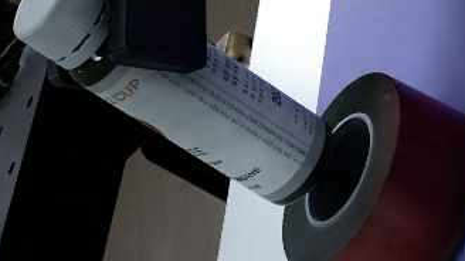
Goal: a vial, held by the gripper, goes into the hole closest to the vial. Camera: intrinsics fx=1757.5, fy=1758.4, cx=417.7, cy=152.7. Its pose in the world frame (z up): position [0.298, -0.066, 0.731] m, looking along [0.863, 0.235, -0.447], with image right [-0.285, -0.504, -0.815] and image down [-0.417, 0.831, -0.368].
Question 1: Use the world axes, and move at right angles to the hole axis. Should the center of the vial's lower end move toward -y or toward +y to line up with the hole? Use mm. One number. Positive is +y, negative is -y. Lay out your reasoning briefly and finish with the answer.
Move toward the bottom of the picture ≈ -2.4 mm, along [-0.29, 0.96, 0.00]
Move further from the camera ≈ -4.0 mm, along [0.96, 0.29, 0.00]
y: -2.4 × 0.96 + -4.0 × 0.29 = -3.5 mm
Answer: -3.5

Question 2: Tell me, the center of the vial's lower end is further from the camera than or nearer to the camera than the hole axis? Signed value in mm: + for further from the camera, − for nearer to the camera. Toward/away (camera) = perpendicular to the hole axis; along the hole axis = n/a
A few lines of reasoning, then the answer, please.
Leading end at (303, 165), hole at (338, 169)
Gap along the axis ≈ 7.2 mm
Pushed straight in, it lands at (328, 175)
Its miss has a component of 6.8 px further from the camera
Scale that way ≈ 1.69 px/mm
Offset = 6.8 / 1.69 = 4.0 mm
Answer: 4.0

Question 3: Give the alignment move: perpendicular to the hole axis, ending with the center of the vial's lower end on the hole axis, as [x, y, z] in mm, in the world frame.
[-3.2, -3.5, 0.0]

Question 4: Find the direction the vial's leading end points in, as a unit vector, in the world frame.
[0.06, 0.17, -0.98]

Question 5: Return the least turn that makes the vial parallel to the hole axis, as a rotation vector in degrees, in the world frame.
[-10, 3, 0]

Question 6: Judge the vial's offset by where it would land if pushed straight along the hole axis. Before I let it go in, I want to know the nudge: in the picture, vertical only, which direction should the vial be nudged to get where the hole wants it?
Up

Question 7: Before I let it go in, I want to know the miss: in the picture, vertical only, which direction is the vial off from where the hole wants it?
Down

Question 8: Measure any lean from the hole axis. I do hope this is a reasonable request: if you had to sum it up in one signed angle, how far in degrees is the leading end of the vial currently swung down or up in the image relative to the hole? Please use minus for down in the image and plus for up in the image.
-8°

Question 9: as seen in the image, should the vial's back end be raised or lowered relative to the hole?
it should be lowered.

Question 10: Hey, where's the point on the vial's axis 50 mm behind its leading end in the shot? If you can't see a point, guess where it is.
(141, 60)

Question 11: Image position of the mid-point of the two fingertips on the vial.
(125, 76)

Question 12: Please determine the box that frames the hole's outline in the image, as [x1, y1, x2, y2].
[308, 118, 369, 221]

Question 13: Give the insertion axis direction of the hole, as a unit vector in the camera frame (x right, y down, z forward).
[0.82, 0.37, 0.45]

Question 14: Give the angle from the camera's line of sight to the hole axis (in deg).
66°

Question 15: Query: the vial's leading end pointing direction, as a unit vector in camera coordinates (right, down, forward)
[0.70, 0.48, 0.53]

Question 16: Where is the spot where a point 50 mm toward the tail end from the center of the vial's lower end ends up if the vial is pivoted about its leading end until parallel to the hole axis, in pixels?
(119, 85)

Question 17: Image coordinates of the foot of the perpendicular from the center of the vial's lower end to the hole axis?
(313, 158)
